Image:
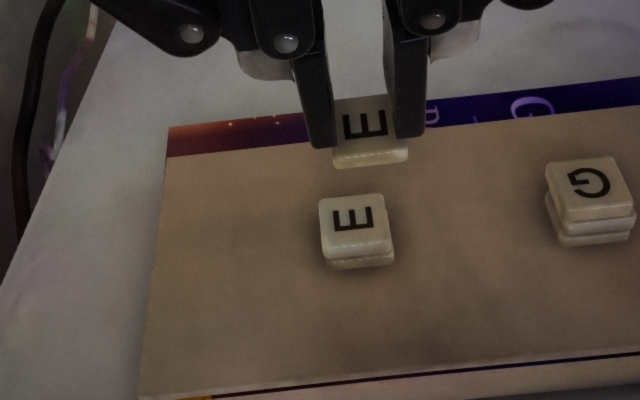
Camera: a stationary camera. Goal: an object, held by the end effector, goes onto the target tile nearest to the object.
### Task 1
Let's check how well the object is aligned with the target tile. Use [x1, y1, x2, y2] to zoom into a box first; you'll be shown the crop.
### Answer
[200, 50, 460, 310]
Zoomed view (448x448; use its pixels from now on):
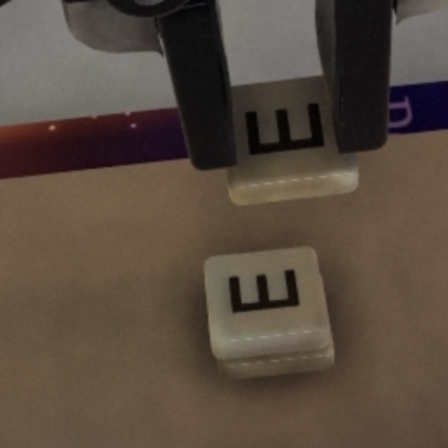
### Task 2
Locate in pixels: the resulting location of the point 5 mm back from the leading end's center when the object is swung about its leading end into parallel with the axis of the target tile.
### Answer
(286, 122)
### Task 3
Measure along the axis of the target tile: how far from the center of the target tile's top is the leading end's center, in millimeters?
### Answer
27.2 mm
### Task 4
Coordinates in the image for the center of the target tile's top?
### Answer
(264, 291)
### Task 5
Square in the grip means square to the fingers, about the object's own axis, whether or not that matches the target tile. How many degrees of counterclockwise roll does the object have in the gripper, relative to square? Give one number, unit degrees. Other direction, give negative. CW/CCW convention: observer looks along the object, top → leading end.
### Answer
-0.9
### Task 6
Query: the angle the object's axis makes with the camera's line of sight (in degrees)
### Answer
35.0 deg
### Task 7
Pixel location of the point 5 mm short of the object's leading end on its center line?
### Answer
(286, 128)
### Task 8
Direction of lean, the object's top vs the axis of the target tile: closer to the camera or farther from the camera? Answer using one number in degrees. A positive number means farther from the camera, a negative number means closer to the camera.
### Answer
-12.5
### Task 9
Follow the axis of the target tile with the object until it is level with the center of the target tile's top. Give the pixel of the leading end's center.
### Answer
(295, 266)
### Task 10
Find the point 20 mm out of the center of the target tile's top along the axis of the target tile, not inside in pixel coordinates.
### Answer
(256, 206)
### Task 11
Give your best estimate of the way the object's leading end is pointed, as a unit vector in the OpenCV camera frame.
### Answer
[0.10, 0.50, 0.86]
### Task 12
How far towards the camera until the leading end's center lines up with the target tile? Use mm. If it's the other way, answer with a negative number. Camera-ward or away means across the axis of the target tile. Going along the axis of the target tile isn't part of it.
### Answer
4.9
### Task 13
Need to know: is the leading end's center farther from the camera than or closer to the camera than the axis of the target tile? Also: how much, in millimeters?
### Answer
Farther, 4.9 mm
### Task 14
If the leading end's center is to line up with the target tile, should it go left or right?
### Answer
Left
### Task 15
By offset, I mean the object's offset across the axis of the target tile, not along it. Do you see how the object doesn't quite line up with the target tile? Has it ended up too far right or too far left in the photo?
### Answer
It's ended up too far right.
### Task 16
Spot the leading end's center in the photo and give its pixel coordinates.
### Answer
(288, 147)
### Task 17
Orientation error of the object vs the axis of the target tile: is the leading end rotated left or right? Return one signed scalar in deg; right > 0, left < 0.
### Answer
0.9
